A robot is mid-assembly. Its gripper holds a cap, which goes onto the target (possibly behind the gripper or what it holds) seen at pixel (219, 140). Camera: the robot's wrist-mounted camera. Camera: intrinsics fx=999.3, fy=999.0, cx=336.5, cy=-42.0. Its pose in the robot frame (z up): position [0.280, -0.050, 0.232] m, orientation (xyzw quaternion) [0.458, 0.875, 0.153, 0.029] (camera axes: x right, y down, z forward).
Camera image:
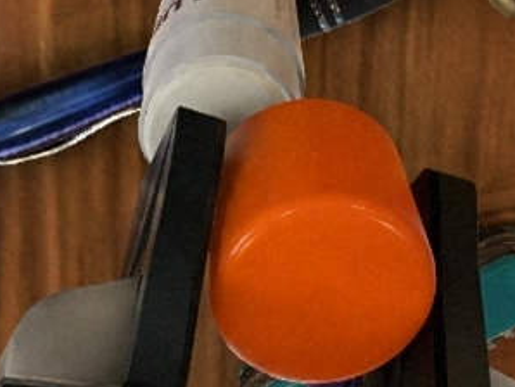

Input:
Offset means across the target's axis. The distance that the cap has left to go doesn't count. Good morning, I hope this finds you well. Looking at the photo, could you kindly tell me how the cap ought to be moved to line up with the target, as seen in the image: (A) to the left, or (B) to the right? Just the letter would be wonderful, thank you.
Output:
A

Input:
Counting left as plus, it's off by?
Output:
-12.3 mm

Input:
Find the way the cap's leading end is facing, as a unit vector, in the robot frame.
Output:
[0.00, -0.07, -1.00]

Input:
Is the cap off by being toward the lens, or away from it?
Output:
Away from the lens, 3.3 mm.

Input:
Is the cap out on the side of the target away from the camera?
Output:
Yes

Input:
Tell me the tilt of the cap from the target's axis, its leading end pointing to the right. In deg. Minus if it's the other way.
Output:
-3

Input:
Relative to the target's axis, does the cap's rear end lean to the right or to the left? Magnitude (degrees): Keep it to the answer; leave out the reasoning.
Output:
3° right

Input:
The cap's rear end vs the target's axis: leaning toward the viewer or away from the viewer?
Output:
Away

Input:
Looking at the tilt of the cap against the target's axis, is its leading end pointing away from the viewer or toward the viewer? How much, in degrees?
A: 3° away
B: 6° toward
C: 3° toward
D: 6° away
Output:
C

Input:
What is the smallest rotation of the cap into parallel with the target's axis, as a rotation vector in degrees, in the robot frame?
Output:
[4, 0, 0]

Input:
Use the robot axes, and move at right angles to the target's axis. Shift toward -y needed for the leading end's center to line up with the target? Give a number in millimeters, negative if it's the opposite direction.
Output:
11.9
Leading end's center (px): (306, 183)
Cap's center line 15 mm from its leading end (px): (320, 247)
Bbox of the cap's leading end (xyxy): [208, 97, 401, 264]
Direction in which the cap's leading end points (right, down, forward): [-0.14, -0.33, 0.93]
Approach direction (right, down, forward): [-0.09, -0.30, 0.95]
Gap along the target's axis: 8.2 mm
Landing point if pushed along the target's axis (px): (303, 155)
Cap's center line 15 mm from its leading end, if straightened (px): (313, 243)
